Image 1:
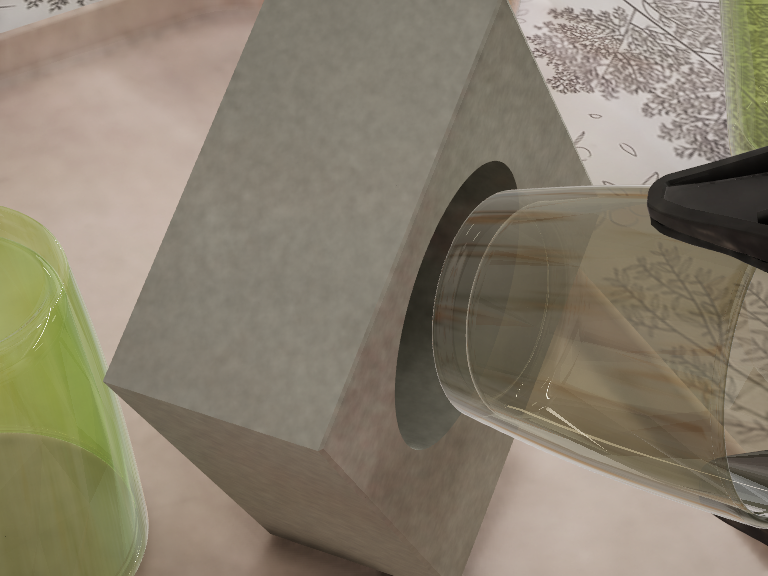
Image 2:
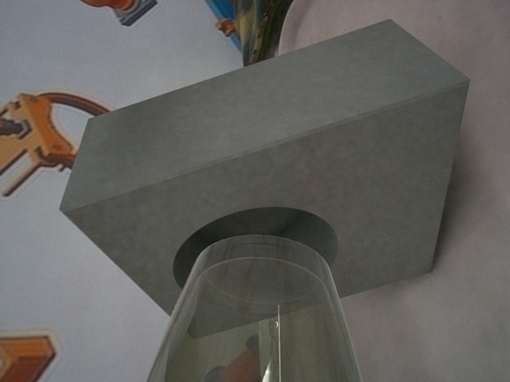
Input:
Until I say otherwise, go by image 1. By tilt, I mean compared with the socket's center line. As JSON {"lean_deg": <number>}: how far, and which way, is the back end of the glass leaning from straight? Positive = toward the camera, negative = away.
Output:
{"lean_deg": 13}
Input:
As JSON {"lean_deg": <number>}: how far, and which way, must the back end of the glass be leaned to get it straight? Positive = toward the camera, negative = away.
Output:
{"lean_deg": -13}
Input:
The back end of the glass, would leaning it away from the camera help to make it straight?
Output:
Yes
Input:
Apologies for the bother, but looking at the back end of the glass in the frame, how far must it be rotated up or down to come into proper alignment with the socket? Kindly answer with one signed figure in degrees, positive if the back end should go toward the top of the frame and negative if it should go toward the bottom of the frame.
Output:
-5°
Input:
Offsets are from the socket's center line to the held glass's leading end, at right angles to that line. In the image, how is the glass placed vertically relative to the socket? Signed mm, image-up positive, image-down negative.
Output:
+2.7 mm
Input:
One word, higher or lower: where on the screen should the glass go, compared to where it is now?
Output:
lower
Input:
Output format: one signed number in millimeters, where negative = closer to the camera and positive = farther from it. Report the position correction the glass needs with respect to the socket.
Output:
-2.2
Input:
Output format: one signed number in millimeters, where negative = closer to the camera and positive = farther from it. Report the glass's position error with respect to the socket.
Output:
2.2
